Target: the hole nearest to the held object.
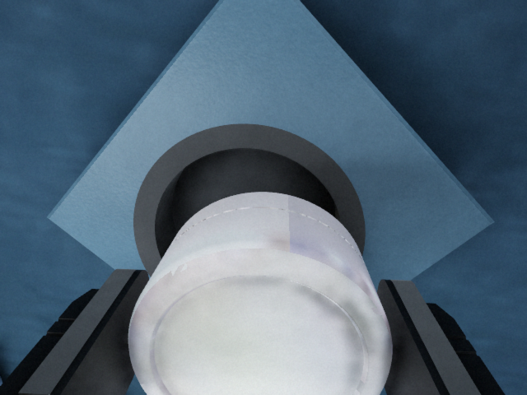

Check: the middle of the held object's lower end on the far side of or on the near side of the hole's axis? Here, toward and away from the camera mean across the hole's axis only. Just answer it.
far side
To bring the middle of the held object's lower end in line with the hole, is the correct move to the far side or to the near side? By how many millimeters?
near side, 4.7 mm
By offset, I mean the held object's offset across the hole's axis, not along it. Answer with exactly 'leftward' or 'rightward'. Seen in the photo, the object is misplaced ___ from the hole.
rightward
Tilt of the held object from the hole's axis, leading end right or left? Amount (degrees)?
left, 1°
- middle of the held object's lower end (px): (264, 281)
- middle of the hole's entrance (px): (247, 240)
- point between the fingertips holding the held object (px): (261, 308)
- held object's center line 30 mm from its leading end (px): (257, 361)
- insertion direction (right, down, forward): [0.07, -0.37, 0.93]
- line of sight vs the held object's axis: 35°
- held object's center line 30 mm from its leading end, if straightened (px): (255, 361)
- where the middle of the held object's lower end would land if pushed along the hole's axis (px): (266, 255)
